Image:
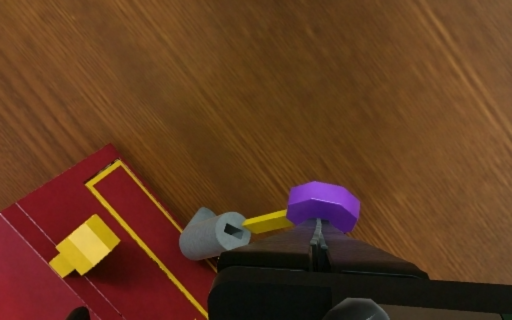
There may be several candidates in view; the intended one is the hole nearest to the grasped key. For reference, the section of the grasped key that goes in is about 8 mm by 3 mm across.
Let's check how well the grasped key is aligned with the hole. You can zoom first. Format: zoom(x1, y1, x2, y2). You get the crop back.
zoom(200, 180, 310, 290)
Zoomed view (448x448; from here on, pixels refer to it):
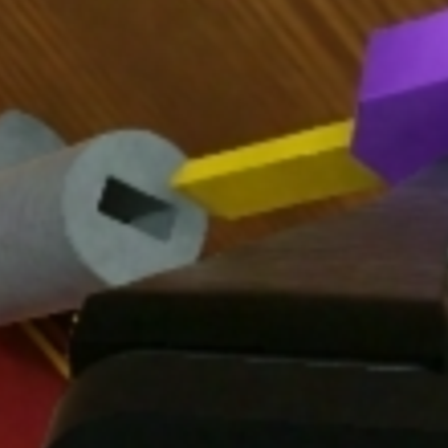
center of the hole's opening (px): (138, 209)
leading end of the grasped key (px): (189, 195)
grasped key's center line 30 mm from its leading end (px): (409, 142)
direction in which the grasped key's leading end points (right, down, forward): [-0.72, 0.26, 0.65]
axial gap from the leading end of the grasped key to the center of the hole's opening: 2 mm
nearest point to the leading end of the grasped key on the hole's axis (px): (147, 206)
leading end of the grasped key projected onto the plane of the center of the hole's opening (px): (180, 197)
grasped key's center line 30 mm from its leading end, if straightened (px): (354, 147)
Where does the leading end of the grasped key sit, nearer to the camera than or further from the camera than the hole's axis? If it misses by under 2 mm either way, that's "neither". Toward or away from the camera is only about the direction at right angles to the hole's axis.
further
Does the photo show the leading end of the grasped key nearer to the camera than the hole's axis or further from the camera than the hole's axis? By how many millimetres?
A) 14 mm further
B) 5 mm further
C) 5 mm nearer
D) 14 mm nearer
B
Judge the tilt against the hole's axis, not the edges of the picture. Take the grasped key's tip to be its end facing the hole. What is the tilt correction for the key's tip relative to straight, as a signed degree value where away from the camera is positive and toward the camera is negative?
+14°
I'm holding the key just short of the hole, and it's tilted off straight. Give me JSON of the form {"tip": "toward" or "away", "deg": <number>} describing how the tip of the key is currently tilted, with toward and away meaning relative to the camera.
{"tip": "toward", "deg": 14}
